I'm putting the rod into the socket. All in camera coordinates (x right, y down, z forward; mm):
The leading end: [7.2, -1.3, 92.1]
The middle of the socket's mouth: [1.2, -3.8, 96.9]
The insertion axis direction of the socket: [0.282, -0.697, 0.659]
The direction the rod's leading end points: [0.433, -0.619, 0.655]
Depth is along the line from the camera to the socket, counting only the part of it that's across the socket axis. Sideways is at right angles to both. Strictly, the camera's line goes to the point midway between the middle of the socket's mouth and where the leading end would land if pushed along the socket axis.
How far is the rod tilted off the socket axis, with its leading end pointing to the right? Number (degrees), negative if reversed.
10

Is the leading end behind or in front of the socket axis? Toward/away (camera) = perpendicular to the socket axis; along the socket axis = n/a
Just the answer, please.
in front

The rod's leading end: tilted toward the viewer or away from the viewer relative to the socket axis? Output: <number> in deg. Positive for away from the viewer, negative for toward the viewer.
1

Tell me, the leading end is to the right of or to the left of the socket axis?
right
